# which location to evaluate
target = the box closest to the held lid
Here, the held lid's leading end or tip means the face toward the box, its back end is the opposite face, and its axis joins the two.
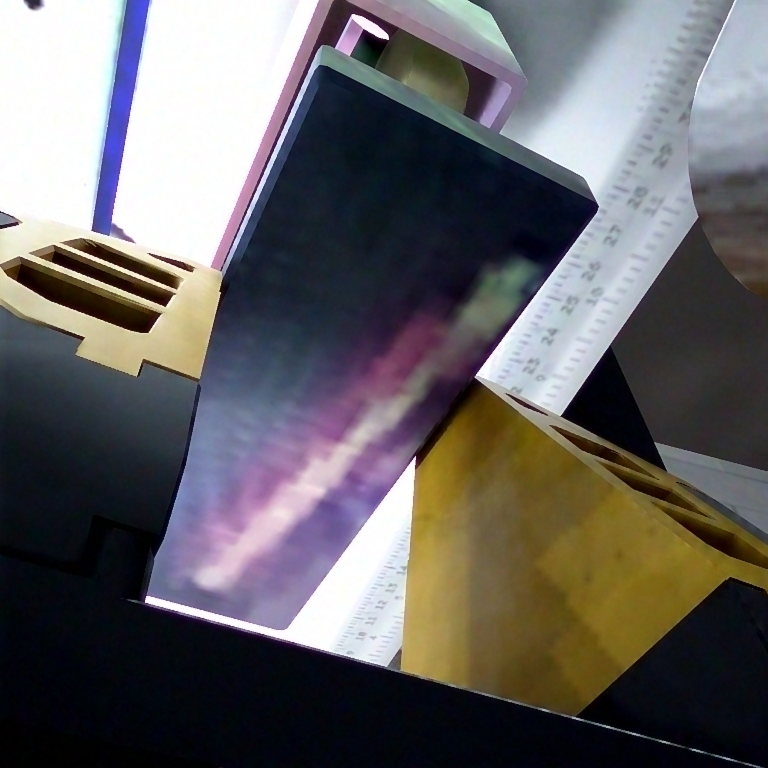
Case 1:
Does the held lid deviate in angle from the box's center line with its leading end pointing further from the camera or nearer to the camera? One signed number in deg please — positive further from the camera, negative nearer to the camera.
1
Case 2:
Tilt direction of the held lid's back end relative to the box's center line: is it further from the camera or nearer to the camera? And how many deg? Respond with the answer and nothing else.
1° nearer
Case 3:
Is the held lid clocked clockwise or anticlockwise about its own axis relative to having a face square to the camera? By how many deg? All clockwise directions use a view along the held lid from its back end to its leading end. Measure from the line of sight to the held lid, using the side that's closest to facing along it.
19° clockwise
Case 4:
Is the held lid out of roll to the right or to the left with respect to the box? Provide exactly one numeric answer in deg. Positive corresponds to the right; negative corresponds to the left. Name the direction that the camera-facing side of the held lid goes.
1
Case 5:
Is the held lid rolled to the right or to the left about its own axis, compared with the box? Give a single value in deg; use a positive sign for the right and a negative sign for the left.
1
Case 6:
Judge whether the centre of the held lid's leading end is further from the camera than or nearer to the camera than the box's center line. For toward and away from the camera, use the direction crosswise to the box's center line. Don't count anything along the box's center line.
Further
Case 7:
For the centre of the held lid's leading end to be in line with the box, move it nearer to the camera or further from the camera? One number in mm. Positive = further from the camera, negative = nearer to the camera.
-2.8
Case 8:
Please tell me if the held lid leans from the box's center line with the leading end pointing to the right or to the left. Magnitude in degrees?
2° right
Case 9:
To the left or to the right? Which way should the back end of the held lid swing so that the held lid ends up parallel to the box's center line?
Right
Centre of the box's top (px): (307, 285)
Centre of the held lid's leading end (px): (300, 397)
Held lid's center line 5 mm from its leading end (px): (298, 419)
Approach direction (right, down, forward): [-0.05, -0.65, 0.76]
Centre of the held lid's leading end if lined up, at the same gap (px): (303, 383)
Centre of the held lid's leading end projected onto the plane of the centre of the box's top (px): (305, 298)
